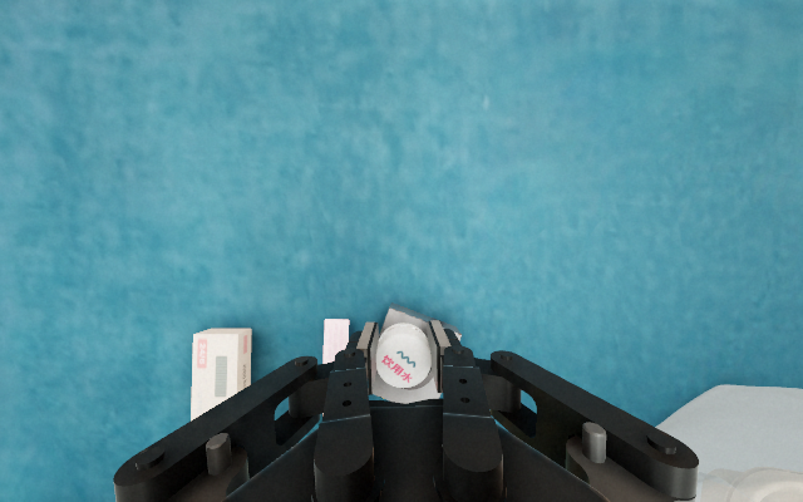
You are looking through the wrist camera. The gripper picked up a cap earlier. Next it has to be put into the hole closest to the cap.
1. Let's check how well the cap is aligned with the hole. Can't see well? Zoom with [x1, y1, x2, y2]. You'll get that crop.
[330, 260, 480, 410]
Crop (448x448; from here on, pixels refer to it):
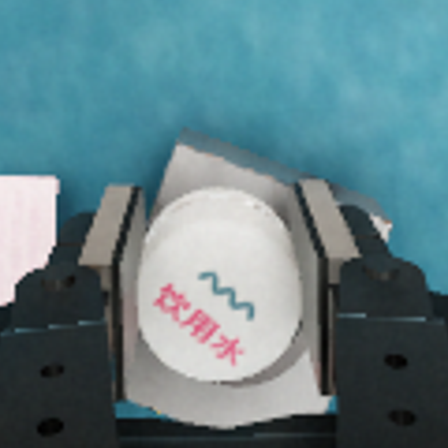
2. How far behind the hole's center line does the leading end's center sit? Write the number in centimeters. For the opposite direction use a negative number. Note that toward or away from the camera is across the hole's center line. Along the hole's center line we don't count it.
-1.00
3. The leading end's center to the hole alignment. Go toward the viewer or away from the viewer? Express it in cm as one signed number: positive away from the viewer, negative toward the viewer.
+1.00
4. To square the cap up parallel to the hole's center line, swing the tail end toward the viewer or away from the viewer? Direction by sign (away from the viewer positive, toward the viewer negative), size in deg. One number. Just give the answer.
-8
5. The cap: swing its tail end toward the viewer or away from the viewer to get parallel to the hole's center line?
toward
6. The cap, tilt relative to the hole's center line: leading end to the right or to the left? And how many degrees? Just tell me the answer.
left, 2°
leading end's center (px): (217, 263)
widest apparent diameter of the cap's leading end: 153 px
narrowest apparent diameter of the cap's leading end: 147 px
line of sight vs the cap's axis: 25°
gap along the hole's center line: 0.43 cm
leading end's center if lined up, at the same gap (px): (239, 314)
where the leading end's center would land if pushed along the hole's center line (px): (218, 256)
